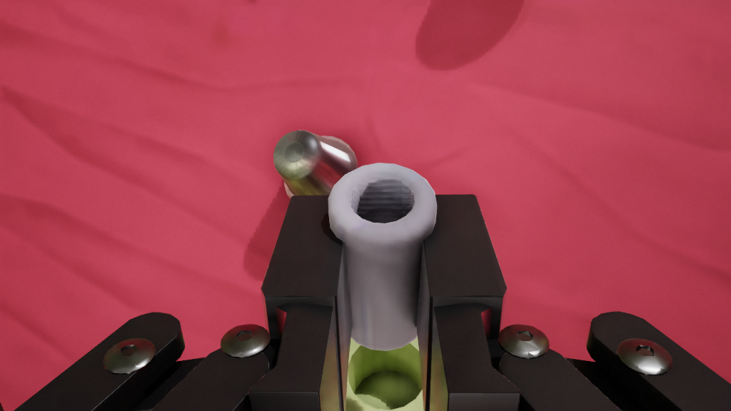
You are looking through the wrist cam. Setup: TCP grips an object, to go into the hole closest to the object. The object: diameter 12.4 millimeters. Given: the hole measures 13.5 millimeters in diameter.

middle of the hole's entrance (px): (386, 371)
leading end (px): (383, 314)
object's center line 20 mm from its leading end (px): (382, 224)
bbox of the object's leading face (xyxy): [340, 278, 426, 353]
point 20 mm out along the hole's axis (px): (384, 310)
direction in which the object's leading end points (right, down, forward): [0.03, 0.66, 0.75]
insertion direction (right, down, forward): [0.04, 0.65, 0.76]
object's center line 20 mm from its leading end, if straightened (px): (380, 226)
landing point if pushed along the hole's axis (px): (385, 381)

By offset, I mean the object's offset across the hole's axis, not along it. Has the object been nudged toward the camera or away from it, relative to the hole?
Toward it

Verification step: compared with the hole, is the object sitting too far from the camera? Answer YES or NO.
NO
